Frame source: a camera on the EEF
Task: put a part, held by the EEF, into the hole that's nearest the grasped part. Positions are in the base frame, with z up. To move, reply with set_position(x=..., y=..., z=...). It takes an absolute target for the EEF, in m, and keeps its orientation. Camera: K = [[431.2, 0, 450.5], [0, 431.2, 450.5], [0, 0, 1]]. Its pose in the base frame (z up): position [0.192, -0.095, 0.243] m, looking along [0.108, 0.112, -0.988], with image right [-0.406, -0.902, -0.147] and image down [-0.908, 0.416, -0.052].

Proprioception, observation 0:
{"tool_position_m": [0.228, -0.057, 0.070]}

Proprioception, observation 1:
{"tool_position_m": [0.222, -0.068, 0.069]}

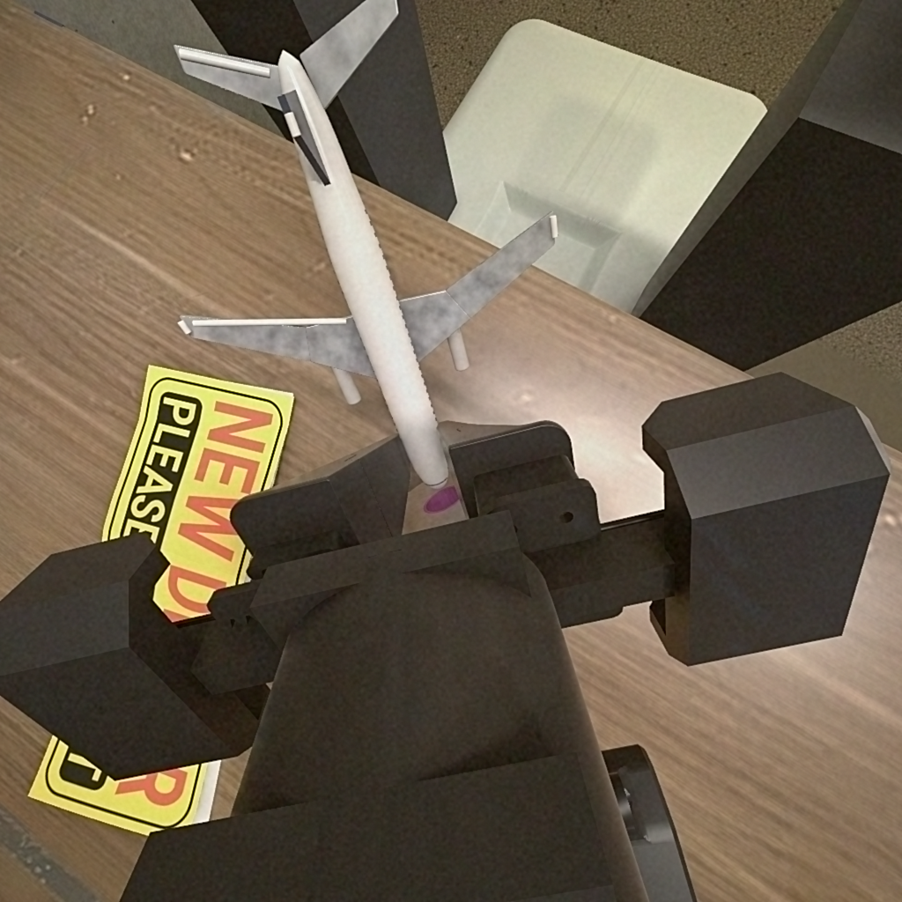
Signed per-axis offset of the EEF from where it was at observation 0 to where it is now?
[-0.006, -0.011, -0.001]

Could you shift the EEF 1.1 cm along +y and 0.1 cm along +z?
set_position(x=0.222, y=-0.057, z=0.070)

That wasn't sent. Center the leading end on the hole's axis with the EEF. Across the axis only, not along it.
set_position(x=0.220, y=-0.068, z=0.073)
